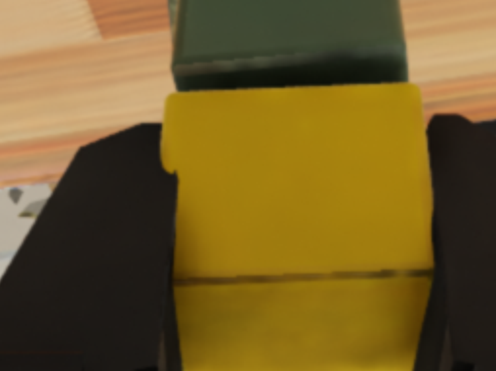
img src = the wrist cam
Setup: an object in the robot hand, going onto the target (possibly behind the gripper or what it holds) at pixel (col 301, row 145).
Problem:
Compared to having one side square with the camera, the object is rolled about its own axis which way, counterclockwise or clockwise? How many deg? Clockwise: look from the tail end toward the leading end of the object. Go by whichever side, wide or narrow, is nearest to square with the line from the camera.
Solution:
counterclockwise, 3°
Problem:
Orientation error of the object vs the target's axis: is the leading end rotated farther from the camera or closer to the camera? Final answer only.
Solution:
closer
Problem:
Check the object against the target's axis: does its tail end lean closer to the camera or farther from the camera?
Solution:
farther
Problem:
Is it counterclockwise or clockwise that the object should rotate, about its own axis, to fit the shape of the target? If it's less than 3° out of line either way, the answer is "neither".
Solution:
counterclockwise
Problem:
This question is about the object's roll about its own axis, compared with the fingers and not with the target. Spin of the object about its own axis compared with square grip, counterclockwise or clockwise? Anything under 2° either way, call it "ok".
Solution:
counterclockwise
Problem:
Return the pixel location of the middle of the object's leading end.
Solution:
(299, 161)
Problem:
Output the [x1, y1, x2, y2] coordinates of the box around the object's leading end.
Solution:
[163, 78, 422, 232]
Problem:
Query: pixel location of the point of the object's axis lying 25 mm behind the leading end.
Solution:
(301, 337)
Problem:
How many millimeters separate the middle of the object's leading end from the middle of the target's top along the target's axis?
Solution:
3 mm
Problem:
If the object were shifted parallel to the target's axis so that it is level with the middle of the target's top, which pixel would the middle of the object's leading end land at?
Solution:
(299, 145)
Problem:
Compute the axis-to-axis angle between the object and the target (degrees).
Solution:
6°
